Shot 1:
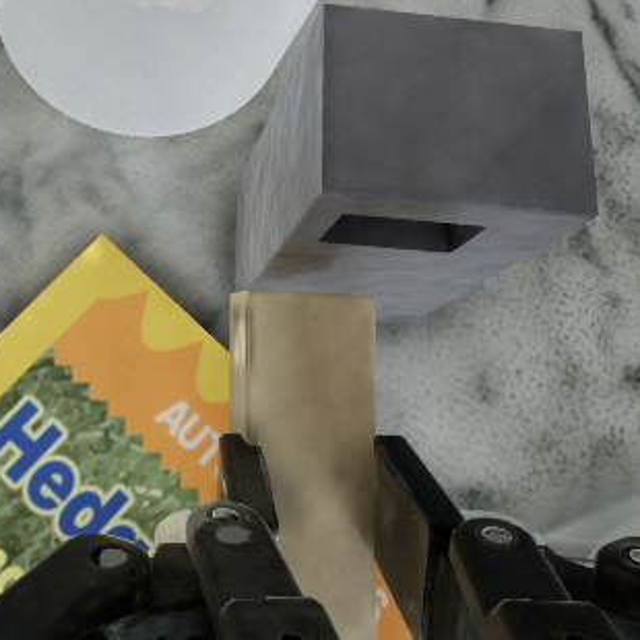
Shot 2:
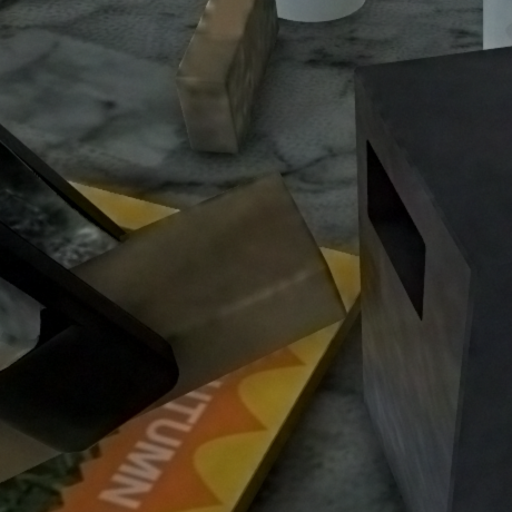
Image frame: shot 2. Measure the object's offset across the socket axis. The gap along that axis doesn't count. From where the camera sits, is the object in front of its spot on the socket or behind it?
behind

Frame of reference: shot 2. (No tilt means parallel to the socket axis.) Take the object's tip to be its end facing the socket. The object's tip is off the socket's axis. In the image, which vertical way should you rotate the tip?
Down

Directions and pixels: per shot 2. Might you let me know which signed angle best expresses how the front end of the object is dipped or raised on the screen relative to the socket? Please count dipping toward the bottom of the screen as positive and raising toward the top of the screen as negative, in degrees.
-12°

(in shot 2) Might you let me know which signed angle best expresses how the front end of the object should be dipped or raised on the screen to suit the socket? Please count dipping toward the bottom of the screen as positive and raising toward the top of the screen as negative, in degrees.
+12°

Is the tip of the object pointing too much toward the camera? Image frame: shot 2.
Yes

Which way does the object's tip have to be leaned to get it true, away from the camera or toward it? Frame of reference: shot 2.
Away

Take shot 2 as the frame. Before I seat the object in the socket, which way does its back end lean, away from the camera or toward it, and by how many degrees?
Away from the camera, by 7 degrees.
